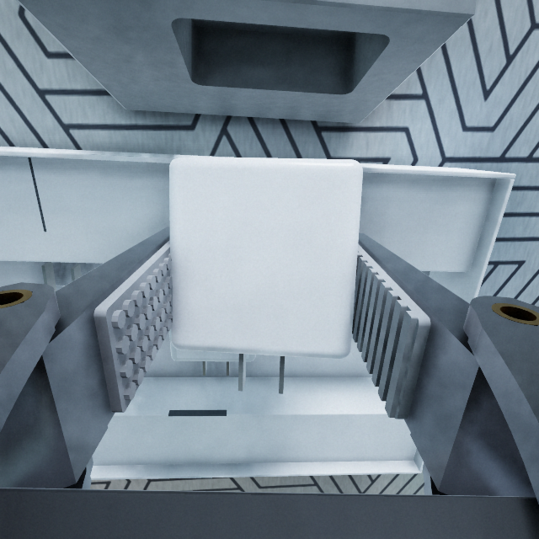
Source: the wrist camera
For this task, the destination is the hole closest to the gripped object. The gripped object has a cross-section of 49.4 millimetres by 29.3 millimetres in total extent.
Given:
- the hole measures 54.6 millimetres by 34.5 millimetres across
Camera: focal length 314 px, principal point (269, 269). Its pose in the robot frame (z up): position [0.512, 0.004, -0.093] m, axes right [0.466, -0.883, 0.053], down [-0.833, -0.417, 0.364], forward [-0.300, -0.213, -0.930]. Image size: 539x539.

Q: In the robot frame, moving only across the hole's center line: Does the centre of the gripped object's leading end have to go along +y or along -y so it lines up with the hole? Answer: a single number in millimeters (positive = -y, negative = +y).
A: +2.3
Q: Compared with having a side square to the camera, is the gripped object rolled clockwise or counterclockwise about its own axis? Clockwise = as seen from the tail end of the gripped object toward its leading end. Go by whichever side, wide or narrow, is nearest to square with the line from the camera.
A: counterclockwise
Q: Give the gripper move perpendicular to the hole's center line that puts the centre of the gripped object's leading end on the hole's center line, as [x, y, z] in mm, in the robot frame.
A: [-0.1, -2.3, -4.2]
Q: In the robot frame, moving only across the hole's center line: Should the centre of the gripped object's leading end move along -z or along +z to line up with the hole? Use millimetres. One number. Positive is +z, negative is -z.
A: -4.2
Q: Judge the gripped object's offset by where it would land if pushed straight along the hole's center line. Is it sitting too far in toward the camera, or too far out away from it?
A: Too far in toward the camera
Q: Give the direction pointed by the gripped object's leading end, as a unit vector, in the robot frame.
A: [0.88, 0.41, -0.24]
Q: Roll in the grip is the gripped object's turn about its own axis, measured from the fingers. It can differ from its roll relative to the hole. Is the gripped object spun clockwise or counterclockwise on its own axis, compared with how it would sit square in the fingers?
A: counterclockwise
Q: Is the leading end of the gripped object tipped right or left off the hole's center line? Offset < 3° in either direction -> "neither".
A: neither
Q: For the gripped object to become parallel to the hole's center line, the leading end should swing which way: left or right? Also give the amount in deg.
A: 0°
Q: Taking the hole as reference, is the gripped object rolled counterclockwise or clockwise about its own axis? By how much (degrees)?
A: counterclockwise, 8°
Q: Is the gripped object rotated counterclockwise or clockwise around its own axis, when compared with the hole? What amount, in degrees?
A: counterclockwise, 8°
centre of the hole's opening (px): (277, 64)
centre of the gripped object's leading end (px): (268, 166)
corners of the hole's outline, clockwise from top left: (167, 16), (395, 35), (349, 95), (193, 84)
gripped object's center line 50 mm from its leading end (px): (263, 332)
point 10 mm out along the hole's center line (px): (276, 100)
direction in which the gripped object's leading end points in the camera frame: [0.03, -0.99, -0.13]
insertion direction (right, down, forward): [0.03, -0.99, -0.12]
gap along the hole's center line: 30.0 mm
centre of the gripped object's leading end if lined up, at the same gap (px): (274, 169)
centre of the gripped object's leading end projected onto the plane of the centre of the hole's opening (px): (271, 55)
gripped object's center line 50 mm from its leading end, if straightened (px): (263, 333)
